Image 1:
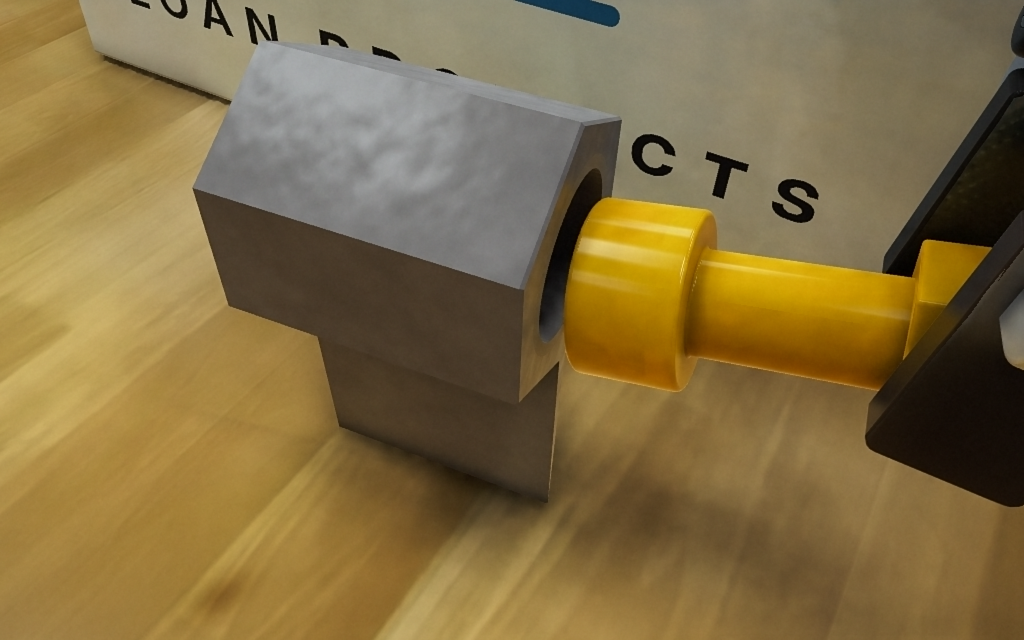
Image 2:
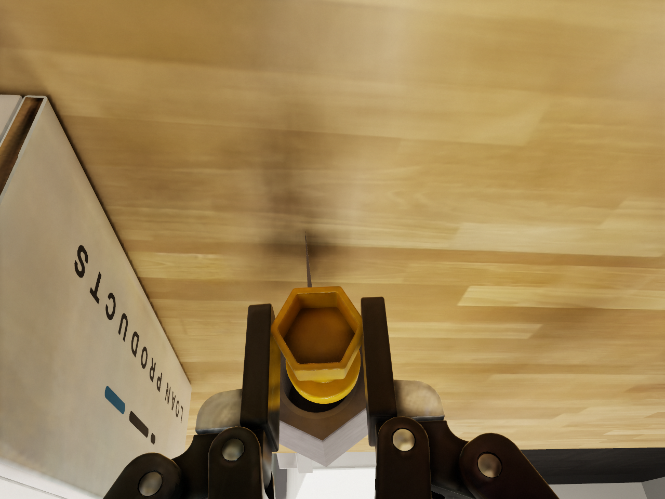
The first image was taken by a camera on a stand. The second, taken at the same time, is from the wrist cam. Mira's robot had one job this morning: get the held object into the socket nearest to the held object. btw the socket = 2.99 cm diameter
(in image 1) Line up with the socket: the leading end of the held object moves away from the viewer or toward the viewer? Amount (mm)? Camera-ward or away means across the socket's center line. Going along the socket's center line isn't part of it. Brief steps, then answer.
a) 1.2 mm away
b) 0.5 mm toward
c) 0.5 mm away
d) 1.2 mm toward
Image 1: leading end at (592, 285), socket at (572, 256)
Image 2: leading end at (324, 367), socket at (317, 376)
Let g be the gap along the axis, d the offset away from image 1's camera, and s the offset downward in image 1
s ≈ 3.5 mm
In image 1 it looks 4.5 mm out along the axis: 0.98 g + 0.2 d = 4.5
In image 2 it looks 3.4 mm across the axis (right is positive): -0.68 d + 0.74 s = 3.4
Solving: g = 4.8 mm, d = -1.2 mm
Answer: a

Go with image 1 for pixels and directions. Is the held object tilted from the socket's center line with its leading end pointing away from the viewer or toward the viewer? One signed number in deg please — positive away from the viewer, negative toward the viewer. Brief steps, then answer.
If it were straight, the held object would be seen about 80° from end-on
It's seen about 74° from end-on
Its back end leans 80 - 74 = 6° toward the viewer, so its leading end points away from the viewer
Answer: 6

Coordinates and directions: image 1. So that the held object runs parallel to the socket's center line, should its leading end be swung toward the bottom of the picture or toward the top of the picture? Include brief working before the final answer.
Leading end at (592, 285)
30 mm back along its center line: (781, 316)
If it were straight, that would be at (775, 340)
The difference has a component of 25.1 px toward the top of the picture
At about 6.55 px/mm, that's 25.1 / 6.55 = 3.8 mm
Its back end leans asin(3.8 / 30) = 7° that way, so its leading end points toward the bottom of the picture
Answer: Up
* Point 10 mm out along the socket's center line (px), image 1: (629, 273)
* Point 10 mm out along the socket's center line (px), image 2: (315, 368)
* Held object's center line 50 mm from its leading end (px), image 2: (320, 339)
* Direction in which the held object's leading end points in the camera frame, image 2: [0.01, 0.41, 0.91]
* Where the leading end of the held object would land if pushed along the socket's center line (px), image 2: (324, 371)
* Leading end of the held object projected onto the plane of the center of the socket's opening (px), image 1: (564, 276)

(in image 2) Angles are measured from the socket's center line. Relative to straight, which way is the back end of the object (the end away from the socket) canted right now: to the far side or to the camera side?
Camera side
